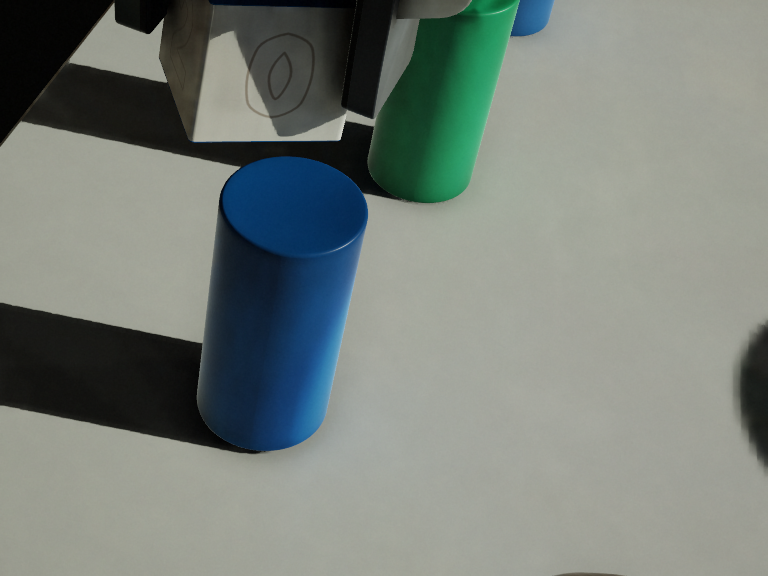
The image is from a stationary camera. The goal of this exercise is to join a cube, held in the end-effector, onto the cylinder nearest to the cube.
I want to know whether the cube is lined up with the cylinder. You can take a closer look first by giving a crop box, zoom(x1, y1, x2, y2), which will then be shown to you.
zoom(0, 0, 450, 450)
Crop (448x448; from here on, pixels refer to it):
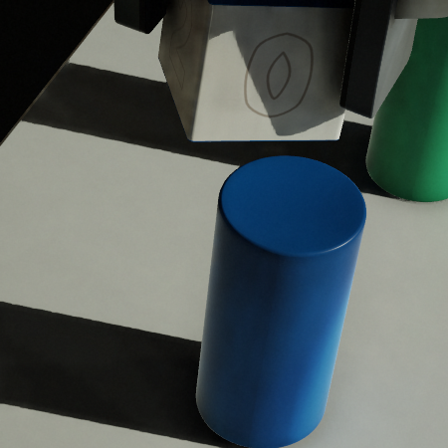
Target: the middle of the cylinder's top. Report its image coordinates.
[293, 202]
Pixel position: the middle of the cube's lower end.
[247, 97]
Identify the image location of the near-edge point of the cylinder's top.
[287, 254]
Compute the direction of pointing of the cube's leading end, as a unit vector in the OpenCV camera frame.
[-0.20, 0.75, 0.63]
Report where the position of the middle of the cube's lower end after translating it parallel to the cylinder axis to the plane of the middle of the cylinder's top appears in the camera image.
[240, 156]
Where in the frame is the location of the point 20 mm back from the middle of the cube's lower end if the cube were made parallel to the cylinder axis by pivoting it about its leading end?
[256, 11]
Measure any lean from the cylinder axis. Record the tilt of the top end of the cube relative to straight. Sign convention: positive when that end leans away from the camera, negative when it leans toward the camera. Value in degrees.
4°
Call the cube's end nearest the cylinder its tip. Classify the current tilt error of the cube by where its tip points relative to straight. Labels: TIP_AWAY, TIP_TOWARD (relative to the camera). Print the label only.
TIP_TOWARD
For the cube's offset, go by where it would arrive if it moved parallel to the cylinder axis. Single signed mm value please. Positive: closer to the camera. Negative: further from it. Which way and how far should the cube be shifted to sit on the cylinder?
11.9
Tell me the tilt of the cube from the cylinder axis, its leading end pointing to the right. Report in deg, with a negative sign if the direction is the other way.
-3
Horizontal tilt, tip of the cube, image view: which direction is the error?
Left
